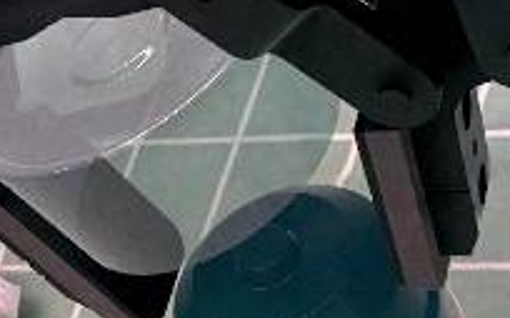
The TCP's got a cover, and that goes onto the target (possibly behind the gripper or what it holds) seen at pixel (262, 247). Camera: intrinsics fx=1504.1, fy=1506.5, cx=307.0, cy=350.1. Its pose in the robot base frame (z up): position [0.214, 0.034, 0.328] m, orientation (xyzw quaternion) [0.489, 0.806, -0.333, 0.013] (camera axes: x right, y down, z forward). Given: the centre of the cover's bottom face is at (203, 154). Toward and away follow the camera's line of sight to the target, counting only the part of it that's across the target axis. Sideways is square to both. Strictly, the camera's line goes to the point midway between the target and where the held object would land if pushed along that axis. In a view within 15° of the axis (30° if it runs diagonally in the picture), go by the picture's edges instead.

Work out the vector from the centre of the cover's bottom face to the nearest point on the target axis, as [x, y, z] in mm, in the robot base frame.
[0.3, 0.1, 0.0]
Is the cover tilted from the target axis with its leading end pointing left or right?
right
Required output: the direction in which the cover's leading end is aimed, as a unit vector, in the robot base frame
[0.01, 0.16, -0.99]
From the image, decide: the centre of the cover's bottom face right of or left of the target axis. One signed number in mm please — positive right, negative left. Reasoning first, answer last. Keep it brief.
Leading end at (203, 154), target at (262, 247)
Gap along the axis ≈ 24.8 mm
Pushed straight on, it lands at (262, 245)
Its miss has a component of 1.1 px right
Scale that way ≈ 5.9 px/mm
Offset = 1.1 / 5.9 = 0.2 mm
So: 0.2
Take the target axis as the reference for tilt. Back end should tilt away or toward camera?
toward
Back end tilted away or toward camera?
away
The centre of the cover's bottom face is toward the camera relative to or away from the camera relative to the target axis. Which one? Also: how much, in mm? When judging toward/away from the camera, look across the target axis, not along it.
0.3 mm away
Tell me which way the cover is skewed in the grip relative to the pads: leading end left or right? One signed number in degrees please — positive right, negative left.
2
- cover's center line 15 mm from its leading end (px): (153, 87)
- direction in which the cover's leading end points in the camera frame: [0.46, 0.58, 0.68]
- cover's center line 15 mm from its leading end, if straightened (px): (163, 90)
